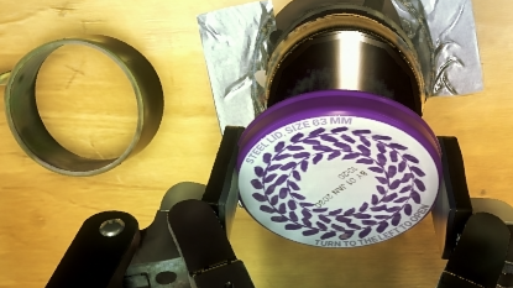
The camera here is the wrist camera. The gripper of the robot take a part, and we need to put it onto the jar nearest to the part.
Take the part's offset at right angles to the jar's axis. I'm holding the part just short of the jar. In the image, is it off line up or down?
down
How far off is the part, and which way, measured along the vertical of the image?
12.2 mm toward the bottom
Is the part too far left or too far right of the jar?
left
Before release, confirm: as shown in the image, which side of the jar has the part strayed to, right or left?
Left
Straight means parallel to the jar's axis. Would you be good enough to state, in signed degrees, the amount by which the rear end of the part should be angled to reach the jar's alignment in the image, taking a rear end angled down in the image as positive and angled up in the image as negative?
-32°
